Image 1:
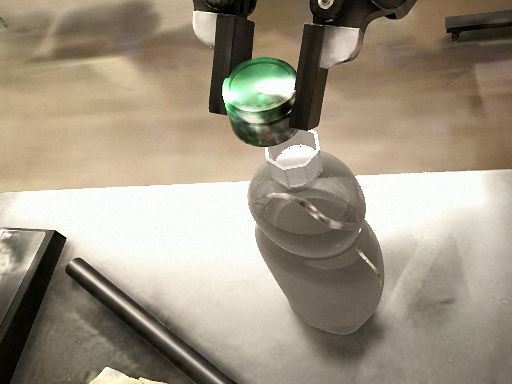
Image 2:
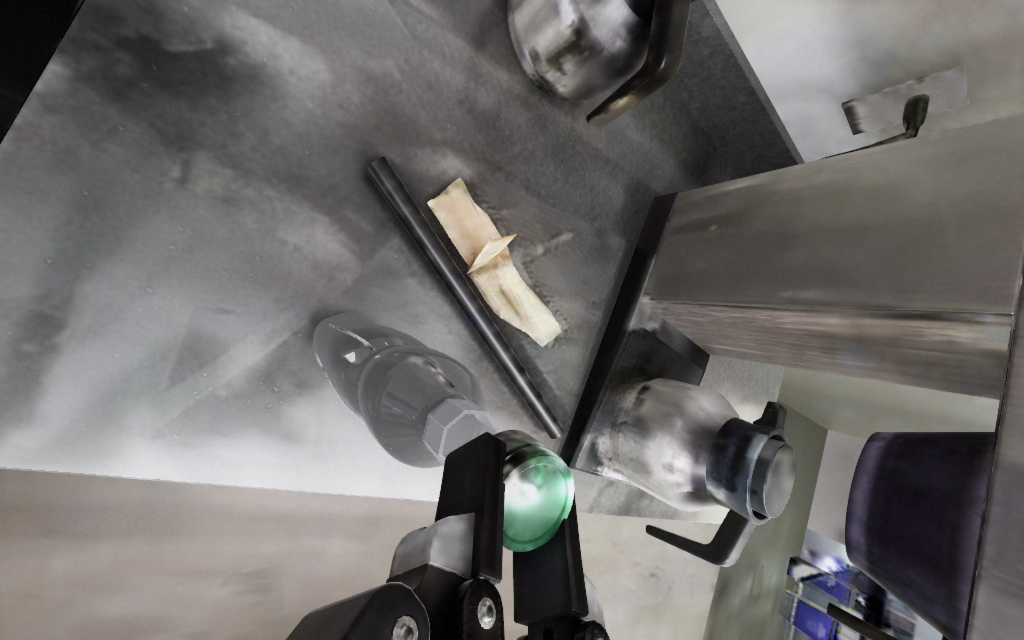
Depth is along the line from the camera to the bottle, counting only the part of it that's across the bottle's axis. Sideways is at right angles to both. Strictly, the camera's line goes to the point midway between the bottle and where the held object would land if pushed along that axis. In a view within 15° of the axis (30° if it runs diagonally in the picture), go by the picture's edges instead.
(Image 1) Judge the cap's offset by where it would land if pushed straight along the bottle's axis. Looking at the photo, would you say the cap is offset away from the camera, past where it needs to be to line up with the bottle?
Yes
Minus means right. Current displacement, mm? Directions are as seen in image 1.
7 mm
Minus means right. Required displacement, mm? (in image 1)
-7 mm
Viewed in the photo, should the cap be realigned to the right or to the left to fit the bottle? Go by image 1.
Right
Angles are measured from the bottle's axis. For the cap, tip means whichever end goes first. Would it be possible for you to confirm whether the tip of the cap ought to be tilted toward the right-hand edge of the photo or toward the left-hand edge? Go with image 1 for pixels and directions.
It ought to be tilted toward the right-hand edge.
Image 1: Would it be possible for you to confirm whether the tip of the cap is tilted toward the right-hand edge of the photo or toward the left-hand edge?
It is tilted toward the left-hand edge.
